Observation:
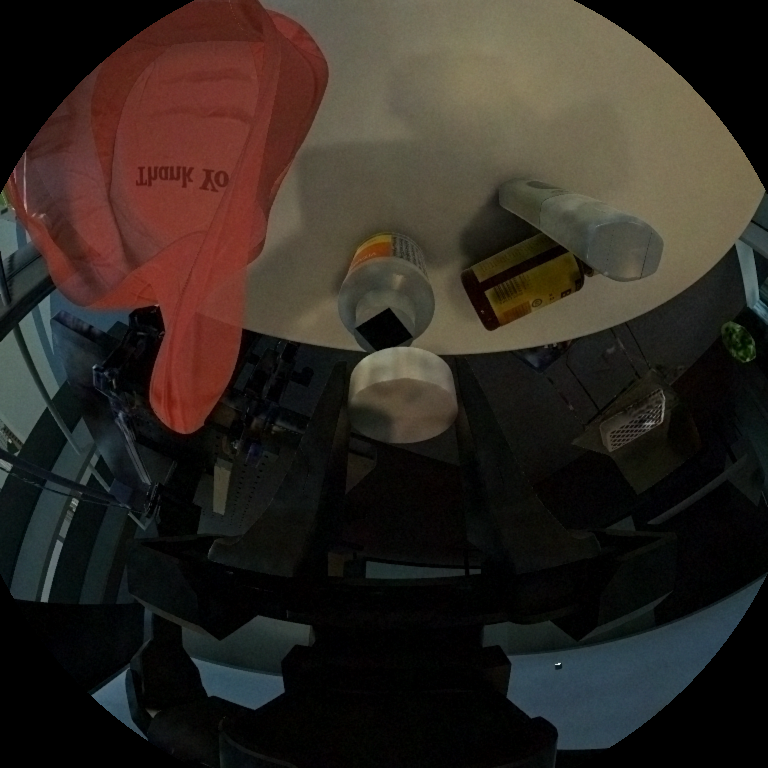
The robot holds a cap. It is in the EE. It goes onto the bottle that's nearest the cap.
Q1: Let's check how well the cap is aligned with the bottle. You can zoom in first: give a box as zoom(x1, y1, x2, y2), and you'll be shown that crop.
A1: zoom(270, 220, 480, 430)
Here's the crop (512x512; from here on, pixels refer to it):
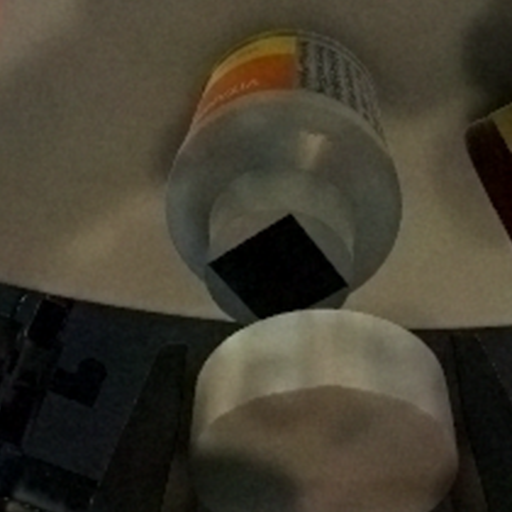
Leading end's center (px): (321, 403)
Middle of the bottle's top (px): (278, 274)
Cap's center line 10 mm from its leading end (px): (322, 454)
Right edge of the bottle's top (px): (354, 277)
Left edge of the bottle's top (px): (203, 273)
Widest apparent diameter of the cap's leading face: 251 px
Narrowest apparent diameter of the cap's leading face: 166 px
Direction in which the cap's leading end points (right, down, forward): [0.02, -0.75, 0.66]
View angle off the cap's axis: 49°
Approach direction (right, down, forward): [0.04, -0.69, 0.72]
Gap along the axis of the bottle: 42.5 mm
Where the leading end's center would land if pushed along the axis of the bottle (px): (319, 256)
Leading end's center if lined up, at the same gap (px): (268, 422)
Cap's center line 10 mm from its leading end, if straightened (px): (321, 450)

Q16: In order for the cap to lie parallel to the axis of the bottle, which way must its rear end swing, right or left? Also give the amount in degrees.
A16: Left, 1°

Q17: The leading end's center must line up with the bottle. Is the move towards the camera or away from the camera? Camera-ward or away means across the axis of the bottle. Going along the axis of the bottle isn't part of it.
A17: Away

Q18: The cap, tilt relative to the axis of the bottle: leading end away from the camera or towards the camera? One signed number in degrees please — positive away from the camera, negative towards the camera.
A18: -5

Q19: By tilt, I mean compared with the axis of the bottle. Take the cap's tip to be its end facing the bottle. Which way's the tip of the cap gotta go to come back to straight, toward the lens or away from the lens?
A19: Away
